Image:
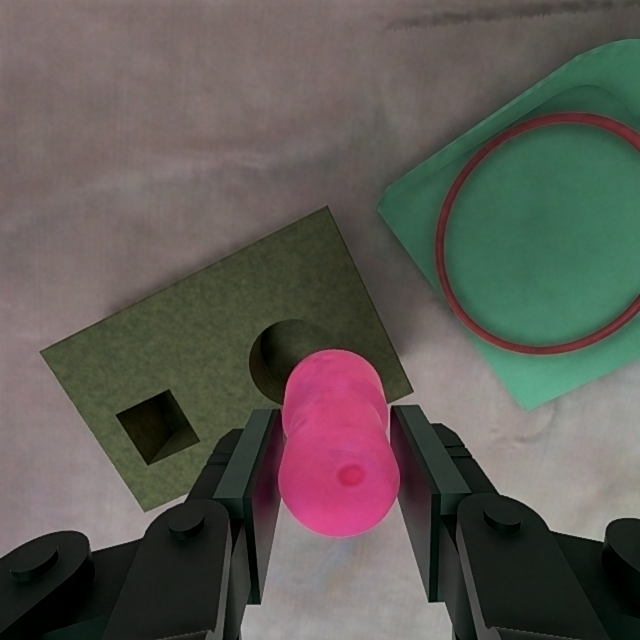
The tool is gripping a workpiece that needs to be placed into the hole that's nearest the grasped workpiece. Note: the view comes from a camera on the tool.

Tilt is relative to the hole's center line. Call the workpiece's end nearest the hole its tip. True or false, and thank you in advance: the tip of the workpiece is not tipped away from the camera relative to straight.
True

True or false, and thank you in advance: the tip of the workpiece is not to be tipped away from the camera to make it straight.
False
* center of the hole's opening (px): [294, 364]
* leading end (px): [333, 391]
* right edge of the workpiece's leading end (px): [380, 394]
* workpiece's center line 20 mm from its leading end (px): [335, 424]
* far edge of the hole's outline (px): [292, 407]
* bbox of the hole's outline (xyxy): [249, 319, 340, 406]
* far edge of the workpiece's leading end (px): [330, 432]
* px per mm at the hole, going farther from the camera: 2.3
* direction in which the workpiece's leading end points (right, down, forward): [0.01, -0.29, 0.96]
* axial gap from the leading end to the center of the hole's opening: 28 mm
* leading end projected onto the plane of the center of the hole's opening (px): [331, 366]
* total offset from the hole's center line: 16 mm
